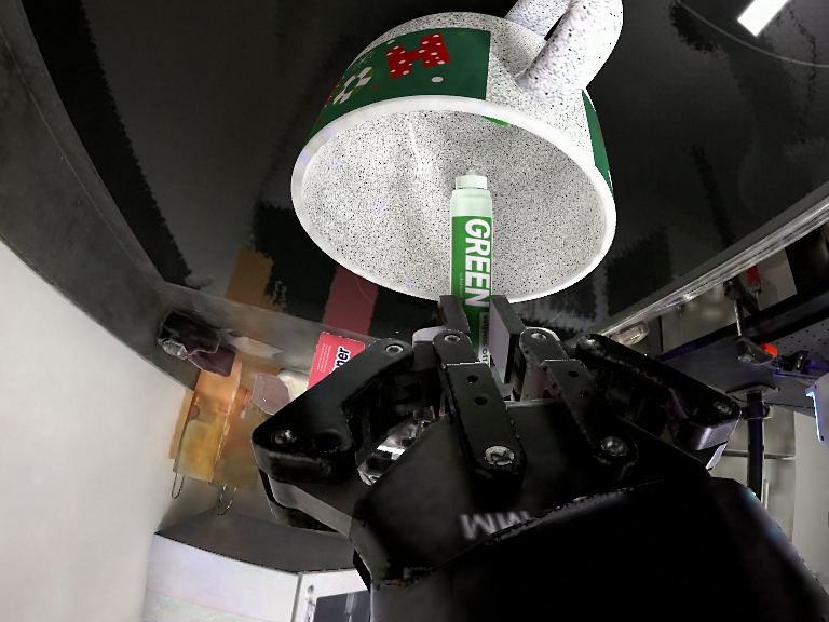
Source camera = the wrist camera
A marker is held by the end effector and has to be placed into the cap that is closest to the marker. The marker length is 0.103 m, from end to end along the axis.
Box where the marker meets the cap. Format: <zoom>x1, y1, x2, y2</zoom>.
<zoom>350, 50, 610, 310</zoom>
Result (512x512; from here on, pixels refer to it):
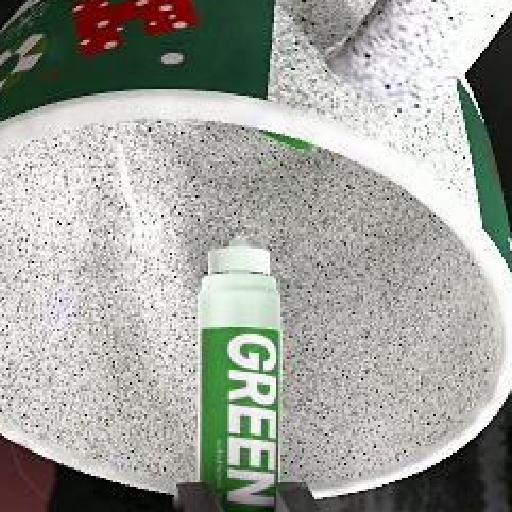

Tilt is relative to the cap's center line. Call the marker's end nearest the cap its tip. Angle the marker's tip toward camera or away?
toward

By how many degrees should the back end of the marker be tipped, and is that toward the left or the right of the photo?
22°, toward the left.

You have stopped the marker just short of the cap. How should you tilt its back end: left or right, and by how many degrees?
Left, 22°

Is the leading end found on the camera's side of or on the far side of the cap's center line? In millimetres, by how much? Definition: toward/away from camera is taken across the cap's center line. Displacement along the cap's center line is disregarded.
Unclear from this view: somewhere between 8.0 mm to the camera's side and 4.0 mm to the far side. I'd look again from closer, or from another side.
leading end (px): (238, 236)
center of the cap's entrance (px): (282, 136)
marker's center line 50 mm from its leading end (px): (238, 465)
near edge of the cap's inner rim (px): (285, 131)
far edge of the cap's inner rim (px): (280, 141)
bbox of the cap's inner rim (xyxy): [252, 123, 312, 150]
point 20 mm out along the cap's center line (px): (249, 216)
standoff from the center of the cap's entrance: 25.3 mm
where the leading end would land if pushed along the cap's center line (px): (282, 132)
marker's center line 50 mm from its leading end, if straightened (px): (152, 442)
